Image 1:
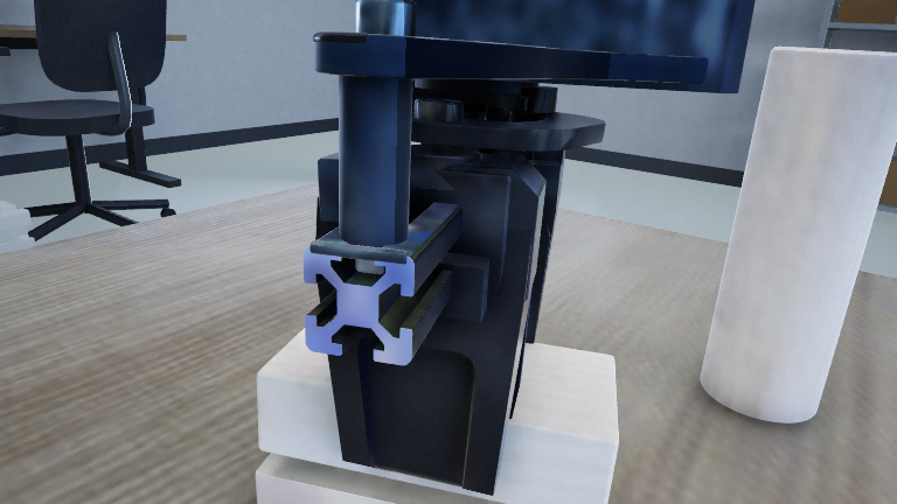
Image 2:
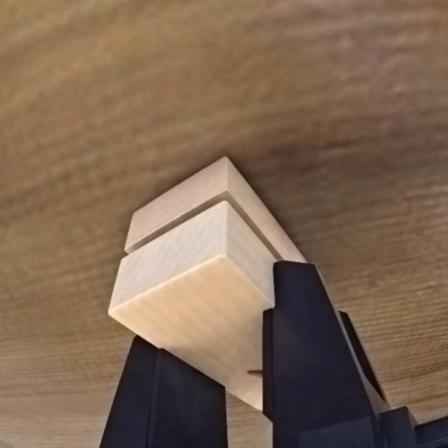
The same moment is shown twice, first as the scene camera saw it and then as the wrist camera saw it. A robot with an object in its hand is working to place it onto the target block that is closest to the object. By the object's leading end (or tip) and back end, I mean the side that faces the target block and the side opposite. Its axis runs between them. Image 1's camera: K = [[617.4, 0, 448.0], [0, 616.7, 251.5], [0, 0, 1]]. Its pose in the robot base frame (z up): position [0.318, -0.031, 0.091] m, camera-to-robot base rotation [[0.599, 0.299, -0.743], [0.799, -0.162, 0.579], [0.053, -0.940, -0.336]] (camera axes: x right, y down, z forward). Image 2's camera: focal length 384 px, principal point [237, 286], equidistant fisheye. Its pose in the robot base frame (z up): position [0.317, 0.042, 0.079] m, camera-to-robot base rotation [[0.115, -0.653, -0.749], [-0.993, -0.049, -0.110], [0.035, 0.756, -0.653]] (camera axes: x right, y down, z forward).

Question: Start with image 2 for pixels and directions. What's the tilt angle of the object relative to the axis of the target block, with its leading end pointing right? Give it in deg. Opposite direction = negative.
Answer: 1

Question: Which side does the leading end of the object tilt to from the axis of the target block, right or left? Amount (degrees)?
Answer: right, 1 deg

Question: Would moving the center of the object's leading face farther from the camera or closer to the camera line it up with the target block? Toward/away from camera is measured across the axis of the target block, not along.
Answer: farther

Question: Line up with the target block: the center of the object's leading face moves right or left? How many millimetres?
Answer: 0 mm

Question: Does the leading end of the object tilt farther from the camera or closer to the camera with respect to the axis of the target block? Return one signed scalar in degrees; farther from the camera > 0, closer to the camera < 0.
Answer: 0
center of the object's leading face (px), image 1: [440, 437]
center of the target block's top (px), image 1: [433, 453]
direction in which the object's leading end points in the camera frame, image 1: [-0.07, 0.95, 0.32]
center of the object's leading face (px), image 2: [246, 304]
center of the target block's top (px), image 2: [244, 293]
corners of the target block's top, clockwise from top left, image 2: [122, 251], [227, 188], [338, 325], [254, 357]
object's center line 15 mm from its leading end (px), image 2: [247, 355]
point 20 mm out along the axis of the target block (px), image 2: [248, 359]
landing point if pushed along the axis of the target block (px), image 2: [245, 289]
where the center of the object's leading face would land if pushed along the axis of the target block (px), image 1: [439, 459]

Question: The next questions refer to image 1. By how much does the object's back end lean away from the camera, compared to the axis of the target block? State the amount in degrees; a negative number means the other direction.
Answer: 1
